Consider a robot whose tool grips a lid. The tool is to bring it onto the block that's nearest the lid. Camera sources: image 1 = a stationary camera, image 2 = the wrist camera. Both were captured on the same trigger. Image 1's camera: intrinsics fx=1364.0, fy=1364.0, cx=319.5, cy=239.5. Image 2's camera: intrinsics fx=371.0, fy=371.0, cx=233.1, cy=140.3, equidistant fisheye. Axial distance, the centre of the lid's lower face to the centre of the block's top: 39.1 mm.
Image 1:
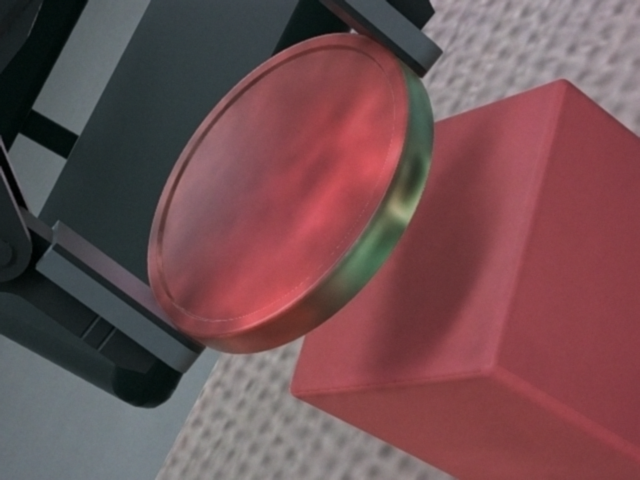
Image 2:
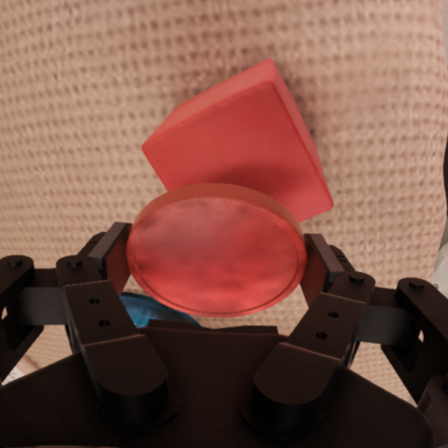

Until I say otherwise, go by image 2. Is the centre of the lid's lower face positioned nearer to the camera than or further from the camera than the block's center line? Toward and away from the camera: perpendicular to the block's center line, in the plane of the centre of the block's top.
Further

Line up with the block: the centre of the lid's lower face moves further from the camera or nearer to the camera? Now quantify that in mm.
Nearer, 15 mm

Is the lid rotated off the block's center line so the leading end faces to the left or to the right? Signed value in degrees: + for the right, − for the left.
-6

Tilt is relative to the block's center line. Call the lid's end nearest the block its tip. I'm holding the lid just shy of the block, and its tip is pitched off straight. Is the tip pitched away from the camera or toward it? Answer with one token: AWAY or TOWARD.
TOWARD

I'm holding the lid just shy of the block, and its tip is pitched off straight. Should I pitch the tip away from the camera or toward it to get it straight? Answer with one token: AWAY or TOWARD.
AWAY

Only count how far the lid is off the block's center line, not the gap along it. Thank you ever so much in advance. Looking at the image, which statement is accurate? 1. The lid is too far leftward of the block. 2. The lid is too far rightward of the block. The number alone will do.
1

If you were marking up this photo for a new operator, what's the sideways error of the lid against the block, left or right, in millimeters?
Left, 2 mm
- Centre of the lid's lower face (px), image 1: (296, 198)
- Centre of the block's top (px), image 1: (416, 242)
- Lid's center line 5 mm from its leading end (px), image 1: (280, 186)
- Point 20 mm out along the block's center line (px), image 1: (350, 202)
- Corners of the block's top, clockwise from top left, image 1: (360, 143), (565, 72), (489, 372), (281, 396)
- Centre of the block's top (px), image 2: (237, 178)
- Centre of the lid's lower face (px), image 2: (216, 253)
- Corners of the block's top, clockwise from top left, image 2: (136, 146), (269, 76), (335, 208), (212, 257)
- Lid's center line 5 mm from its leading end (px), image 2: (216, 262)
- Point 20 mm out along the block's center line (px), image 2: (233, 199)
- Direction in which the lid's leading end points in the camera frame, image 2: [0.01, -0.49, 0.87]
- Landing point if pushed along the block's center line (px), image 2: (227, 204)
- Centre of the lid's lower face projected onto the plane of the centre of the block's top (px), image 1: (433, 280)

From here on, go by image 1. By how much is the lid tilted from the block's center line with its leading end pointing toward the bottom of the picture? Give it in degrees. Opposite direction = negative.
5

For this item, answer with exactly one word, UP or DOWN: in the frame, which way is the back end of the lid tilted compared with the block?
UP
